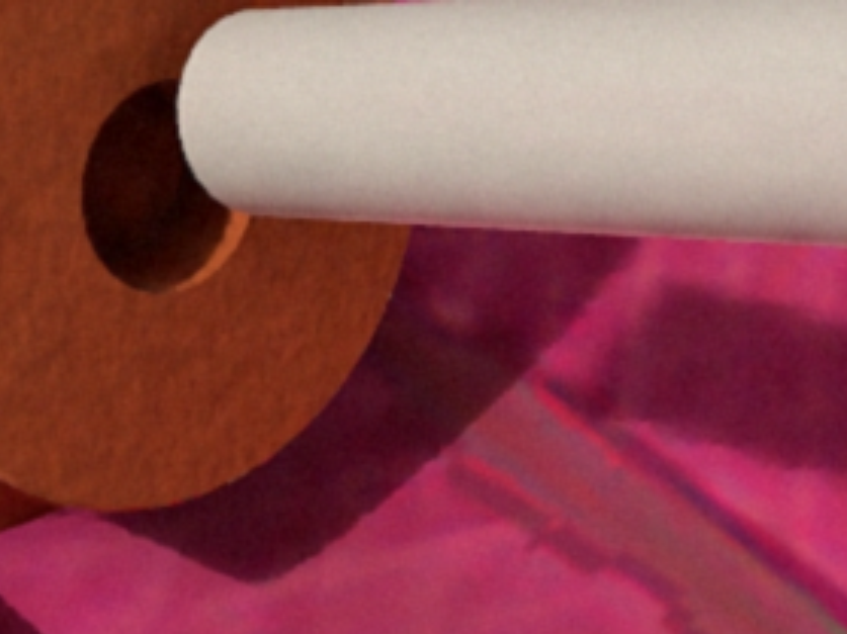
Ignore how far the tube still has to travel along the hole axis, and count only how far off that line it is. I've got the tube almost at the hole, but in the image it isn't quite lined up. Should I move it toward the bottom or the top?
bottom
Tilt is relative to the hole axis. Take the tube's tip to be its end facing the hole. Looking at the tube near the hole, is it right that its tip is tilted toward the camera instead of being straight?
No
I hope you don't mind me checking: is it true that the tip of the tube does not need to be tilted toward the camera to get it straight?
No
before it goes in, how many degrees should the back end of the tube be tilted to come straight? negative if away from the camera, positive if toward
-2°
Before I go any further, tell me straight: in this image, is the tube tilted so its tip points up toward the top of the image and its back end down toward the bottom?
No
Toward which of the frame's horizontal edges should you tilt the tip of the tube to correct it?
Toward the top edge
